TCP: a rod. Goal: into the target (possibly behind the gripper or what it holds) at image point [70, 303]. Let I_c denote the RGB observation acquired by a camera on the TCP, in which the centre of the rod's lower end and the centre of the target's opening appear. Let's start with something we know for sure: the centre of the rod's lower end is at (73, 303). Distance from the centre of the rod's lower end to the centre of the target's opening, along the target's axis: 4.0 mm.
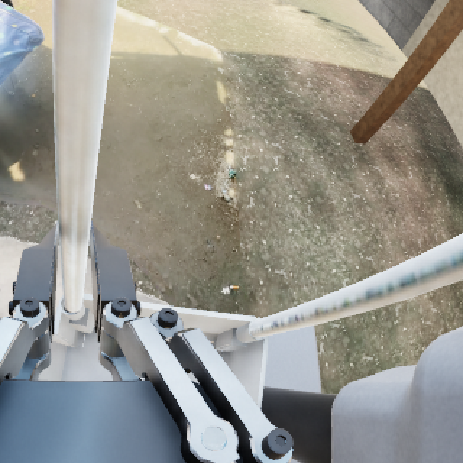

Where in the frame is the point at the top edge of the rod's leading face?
(73, 294)

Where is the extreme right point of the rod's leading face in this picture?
(82, 303)

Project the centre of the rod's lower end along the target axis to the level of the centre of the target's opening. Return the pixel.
(73, 304)

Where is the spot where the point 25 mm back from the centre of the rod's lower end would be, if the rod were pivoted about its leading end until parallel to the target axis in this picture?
(68, 297)

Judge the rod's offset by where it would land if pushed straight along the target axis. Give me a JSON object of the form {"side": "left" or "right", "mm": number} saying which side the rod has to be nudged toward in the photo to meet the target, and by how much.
{"side": "left", "mm": 2.7}

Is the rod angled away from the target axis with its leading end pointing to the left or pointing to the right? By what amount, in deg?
7 degrees left

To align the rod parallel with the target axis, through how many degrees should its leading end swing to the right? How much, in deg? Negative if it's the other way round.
7

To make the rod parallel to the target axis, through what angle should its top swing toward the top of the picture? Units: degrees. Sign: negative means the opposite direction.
-8

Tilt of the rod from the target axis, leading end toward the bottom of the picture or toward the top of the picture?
Down
